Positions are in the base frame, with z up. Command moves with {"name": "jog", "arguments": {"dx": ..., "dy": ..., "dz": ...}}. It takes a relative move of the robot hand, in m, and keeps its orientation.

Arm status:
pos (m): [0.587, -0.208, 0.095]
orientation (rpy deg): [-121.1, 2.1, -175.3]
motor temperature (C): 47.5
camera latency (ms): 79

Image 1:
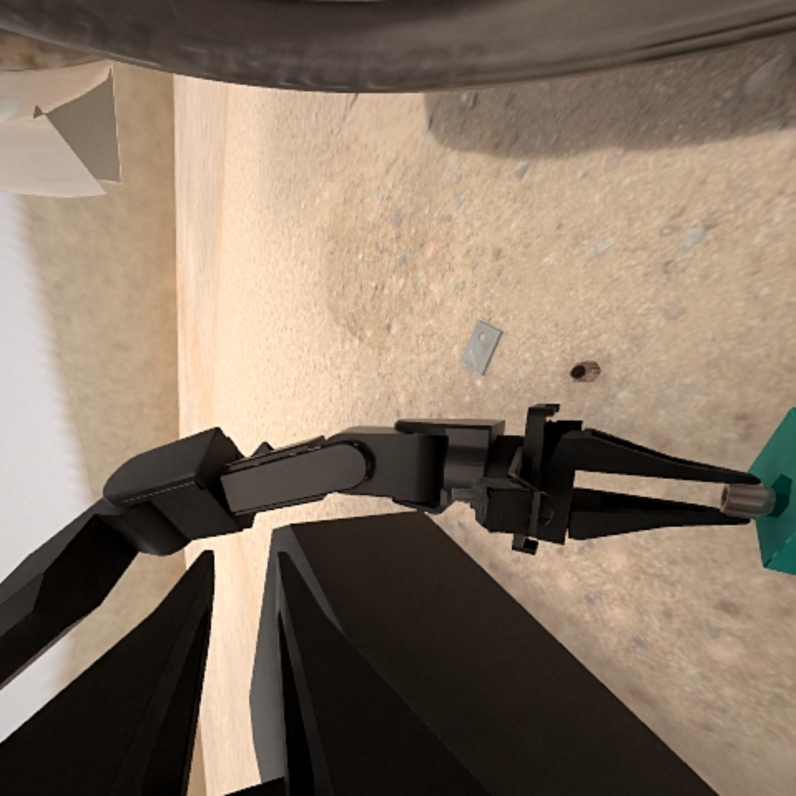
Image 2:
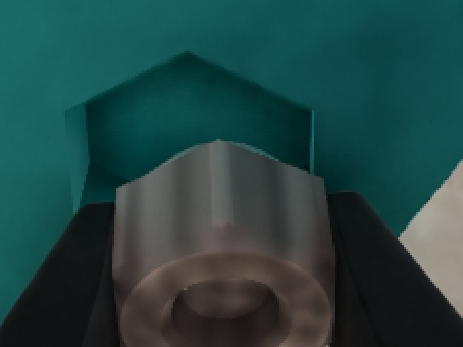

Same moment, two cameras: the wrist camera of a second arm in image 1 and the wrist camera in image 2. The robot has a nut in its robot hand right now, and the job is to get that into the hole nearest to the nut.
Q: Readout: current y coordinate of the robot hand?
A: -0.208
